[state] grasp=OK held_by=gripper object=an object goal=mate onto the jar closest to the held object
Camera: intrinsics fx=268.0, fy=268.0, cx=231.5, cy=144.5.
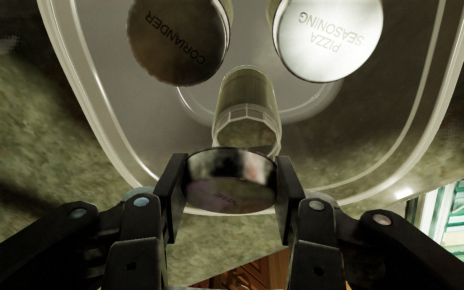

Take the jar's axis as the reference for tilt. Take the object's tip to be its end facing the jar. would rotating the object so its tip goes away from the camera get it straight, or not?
yes

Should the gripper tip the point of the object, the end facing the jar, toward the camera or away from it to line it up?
Away from it

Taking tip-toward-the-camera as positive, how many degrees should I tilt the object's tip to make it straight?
-24 degrees

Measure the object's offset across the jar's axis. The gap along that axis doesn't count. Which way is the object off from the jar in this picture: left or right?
left

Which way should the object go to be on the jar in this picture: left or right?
right

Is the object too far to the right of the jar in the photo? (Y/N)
N
